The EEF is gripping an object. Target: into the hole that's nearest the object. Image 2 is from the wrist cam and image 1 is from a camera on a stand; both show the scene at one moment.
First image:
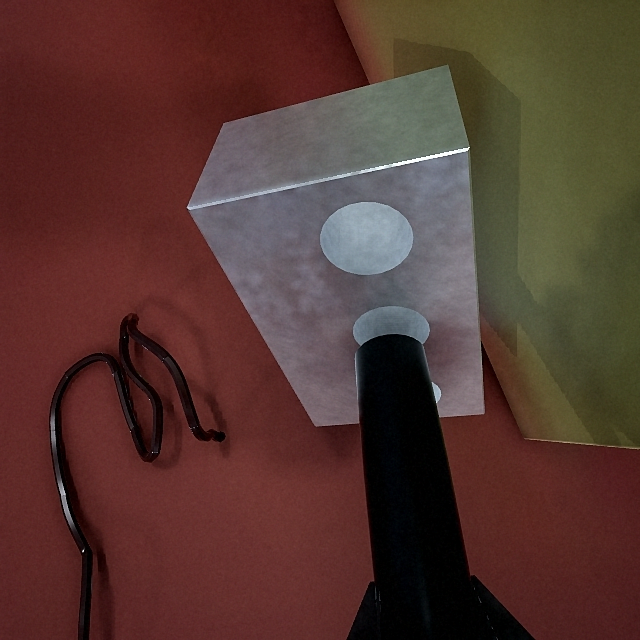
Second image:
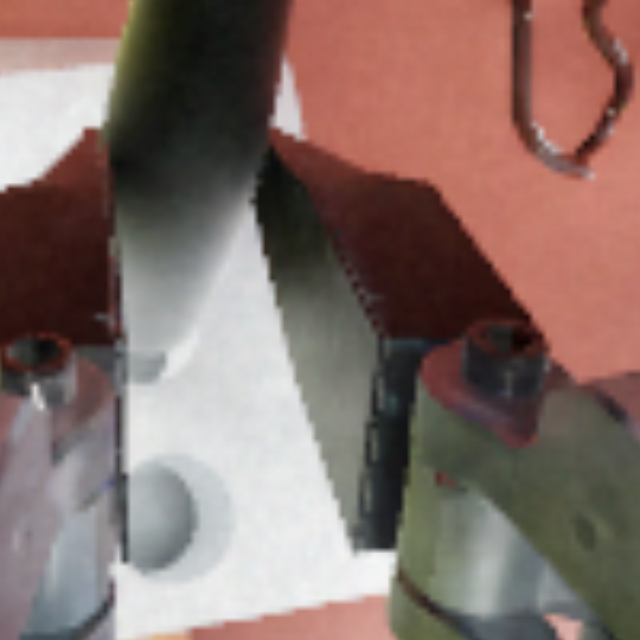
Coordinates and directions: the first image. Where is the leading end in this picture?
[389, 352]

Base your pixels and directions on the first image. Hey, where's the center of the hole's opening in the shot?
[390, 332]

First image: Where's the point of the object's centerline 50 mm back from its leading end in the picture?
[417, 544]

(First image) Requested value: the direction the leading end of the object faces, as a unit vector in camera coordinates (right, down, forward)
[-0.04, -0.80, 0.60]

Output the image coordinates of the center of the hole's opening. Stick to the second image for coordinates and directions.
[140, 323]

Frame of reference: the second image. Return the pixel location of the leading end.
[148, 301]

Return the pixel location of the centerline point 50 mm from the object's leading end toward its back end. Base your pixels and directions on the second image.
[169, 197]

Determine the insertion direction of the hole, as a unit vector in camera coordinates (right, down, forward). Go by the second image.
[-0.12, 0.28, 0.95]

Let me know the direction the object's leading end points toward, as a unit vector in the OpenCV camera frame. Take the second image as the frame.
[-0.01, 0.36, 0.93]

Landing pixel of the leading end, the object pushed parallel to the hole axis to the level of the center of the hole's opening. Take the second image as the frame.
[144, 306]

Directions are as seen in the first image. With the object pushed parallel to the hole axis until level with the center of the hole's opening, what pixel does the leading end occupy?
[388, 338]

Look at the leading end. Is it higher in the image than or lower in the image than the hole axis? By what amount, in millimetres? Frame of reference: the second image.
higher, 3 mm

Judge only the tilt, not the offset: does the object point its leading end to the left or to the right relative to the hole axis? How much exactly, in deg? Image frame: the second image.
right, 6°

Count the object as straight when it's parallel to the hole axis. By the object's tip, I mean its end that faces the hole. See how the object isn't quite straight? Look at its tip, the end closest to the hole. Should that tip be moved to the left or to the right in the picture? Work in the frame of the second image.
Left

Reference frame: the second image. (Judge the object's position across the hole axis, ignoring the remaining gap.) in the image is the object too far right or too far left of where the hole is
too far right

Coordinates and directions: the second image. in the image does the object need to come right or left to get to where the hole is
left

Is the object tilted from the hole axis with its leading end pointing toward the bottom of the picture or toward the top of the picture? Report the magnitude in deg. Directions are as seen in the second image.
down, 5°
